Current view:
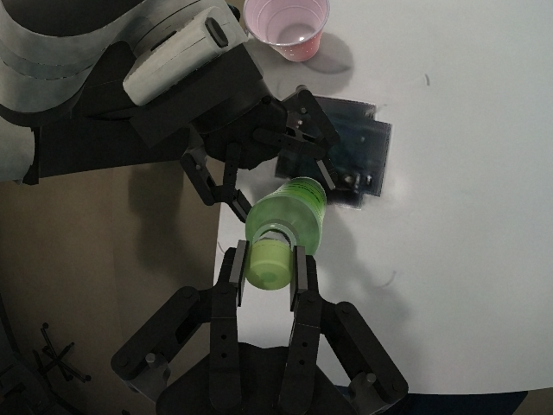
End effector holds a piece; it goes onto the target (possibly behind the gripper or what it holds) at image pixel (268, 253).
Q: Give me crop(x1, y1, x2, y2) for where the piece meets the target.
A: crop(220, 200, 320, 300)
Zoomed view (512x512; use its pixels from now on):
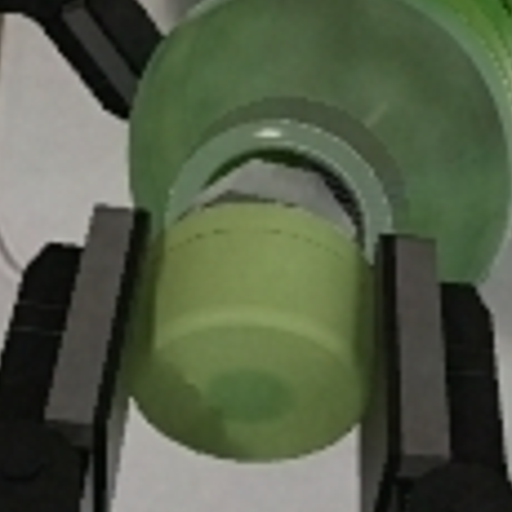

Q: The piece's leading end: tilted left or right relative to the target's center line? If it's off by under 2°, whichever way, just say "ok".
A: Left

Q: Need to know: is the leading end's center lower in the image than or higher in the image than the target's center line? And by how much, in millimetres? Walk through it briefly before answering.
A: Leading end at [256, 285], target at [248, 275]
Gap along the axis ≈ 8.3 mm
Pushed straight on, it lands at [270, 263]
Its miss has a component of 13.5 px toward the top of the picture
Scale that way ≈ 7.11 px/mm
Offset = 13.5 / 7.11 = 1.9 mm
Answer: Higher, 1.9 mm

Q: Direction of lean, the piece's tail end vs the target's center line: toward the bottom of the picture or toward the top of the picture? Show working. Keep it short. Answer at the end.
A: Leading end at [256, 285]
10 mm back along its center line: [252, 345]
If it were straight, that would be at [238, 315]
The difference has a component of 32.9 px toward the bottom of the picture
At about 7.63 px/mm, that's 32.9 / 7.63 = 4.3 mm
Its tail end leans asin(4.3 / 10) = 25° that way, so its leading end points toward the top of the picture
Answer: Down

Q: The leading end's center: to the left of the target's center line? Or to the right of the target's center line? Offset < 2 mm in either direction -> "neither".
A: Right

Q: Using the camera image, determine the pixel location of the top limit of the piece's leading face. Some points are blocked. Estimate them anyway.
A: [252, 202]

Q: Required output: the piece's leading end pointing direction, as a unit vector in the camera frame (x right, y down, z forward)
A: [0.04, -0.60, 0.80]

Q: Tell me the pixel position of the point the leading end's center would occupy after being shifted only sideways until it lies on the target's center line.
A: [233, 298]
